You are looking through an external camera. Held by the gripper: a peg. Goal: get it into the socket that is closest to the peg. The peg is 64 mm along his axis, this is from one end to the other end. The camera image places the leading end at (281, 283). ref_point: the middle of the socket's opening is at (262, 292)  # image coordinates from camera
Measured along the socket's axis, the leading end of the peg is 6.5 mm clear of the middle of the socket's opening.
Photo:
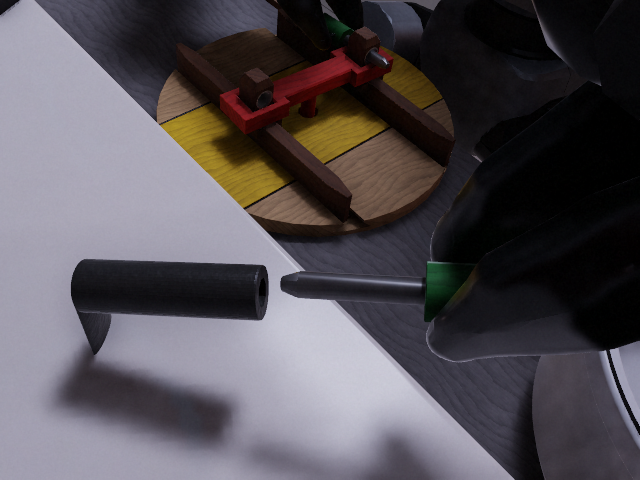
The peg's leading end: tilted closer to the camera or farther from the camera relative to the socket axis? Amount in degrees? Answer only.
0°

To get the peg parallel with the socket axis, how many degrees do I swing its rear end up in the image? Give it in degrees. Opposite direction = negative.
+1

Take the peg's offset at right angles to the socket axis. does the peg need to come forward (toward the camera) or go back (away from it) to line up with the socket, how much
back, 5 mm

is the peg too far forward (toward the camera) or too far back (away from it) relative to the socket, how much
too far forward, 5 mm

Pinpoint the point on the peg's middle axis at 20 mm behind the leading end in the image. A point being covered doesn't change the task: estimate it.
(354, 287)

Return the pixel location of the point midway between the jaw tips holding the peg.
(447, 297)

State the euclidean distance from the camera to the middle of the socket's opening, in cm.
17.5 cm

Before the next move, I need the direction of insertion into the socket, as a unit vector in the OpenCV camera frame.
[-0.99, -0.03, 0.15]

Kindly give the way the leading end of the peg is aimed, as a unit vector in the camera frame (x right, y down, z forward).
[-0.99, -0.04, 0.16]

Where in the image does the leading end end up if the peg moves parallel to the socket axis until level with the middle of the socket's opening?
(258, 282)

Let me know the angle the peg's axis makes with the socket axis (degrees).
1
